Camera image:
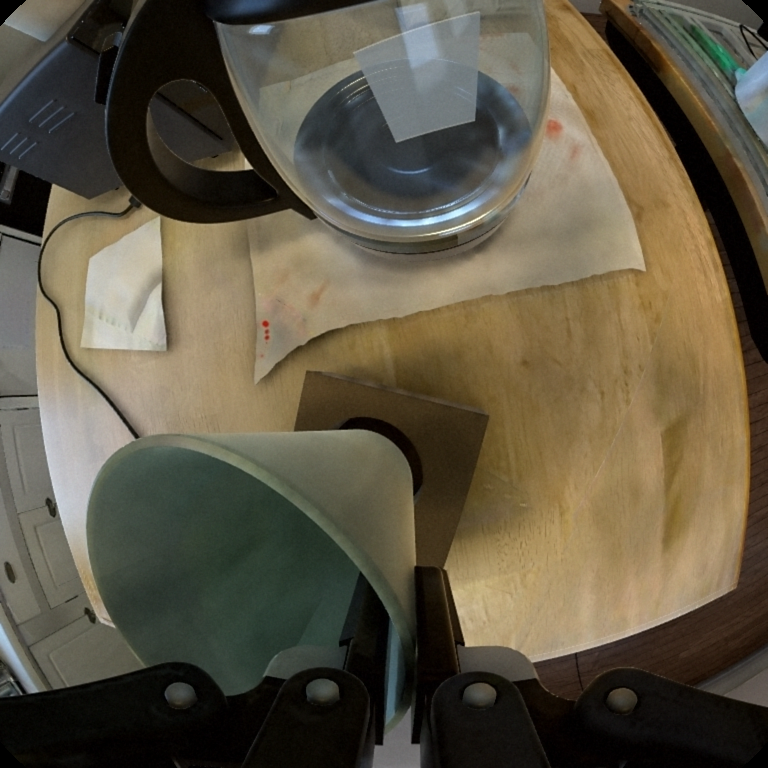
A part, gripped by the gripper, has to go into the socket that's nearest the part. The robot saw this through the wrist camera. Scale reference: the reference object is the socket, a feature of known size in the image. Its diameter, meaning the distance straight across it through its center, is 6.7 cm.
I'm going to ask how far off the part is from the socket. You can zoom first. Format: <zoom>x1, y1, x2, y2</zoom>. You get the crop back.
<zoom>170, 310, 530, 670</zoom>
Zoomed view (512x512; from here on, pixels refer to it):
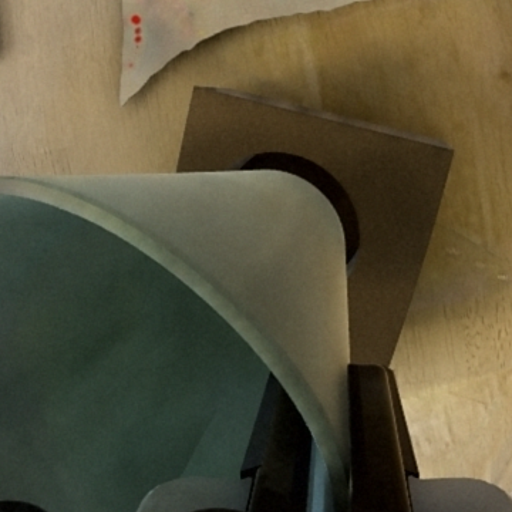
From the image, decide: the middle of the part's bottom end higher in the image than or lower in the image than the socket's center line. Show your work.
Leading end at [270, 242], socket at [275, 234]
Gap along the axis ≈ 19.5 mm
Pushed straight in, it lands at [282, 230]
Its miss has a component of 4.8 px up in the image
Scale that way ≈ 2.4 px/mm
Offset = 4.8 / 2.4 = 2.0 mm
Answer: Higher
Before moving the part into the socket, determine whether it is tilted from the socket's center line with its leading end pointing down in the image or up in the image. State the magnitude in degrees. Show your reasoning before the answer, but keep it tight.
Leading end at [270, 242]
50 mm back along its center line: [224, 292]
If it were straight, that would be at [225, 289]
The difference has a component of 2.5 px down in the image
At about 3.36 px/mm, that's 2.5 / 3.36 = 0.7 mm
Its back end leans asin(0.7 / 50) = 1° that way, so its leading end points up in the image
Answer: Up, 1°
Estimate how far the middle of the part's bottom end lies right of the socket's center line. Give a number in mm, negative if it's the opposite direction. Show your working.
Leading end at [270, 242], socket at [275, 234]
Gap along the axis ≈ 19.5 mm
Pushed straight in, it lands at [282, 230]
Its miss has a component of 6.8 px right
Scale that way ≈ 2.44 px/mm
Offset = 6.8 / 2.44 = 2.8 mm
Answer: 2.8
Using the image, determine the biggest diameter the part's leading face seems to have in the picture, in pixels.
149 px
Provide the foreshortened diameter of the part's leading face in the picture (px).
136 px
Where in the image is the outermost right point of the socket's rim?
[359, 238]
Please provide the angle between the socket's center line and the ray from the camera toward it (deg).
20°
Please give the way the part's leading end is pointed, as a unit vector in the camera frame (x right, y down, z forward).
[0.19, -0.02, 0.98]
